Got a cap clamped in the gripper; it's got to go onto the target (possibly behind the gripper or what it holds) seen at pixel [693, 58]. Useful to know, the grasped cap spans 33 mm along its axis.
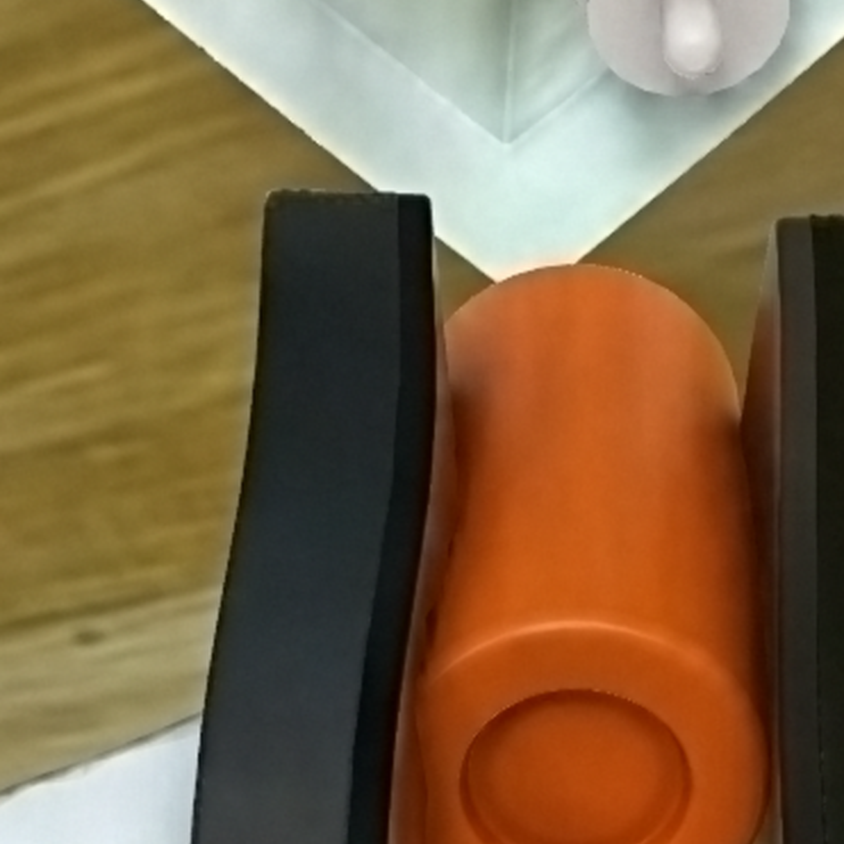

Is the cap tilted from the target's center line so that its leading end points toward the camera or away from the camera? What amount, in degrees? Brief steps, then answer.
If it were straight, the cap would be seen about 34° from end-on
It's seen about 25° from end-on
Its back end leans 34 - 25 = 9° toward the camera, so its leading end points away from the camera
Answer: away, 9 deg
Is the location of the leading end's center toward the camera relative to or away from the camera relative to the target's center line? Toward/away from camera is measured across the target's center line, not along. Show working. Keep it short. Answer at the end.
Leading end at (575, 412), target at (693, 58)
Gap along the axis ≈ 30.3 mm
Pushed straight on, it lands at (582, 120)
Its miss has a component of 59.8 px away from the camera
Scale that way ≈ 15.51 px/mm
Offset = 59.8 / 15.51 = 3.9 mm
Answer: away
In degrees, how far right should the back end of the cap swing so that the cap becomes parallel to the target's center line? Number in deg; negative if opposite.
-1
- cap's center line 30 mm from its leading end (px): (575, 748)
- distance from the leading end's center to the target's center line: 7.6 mm
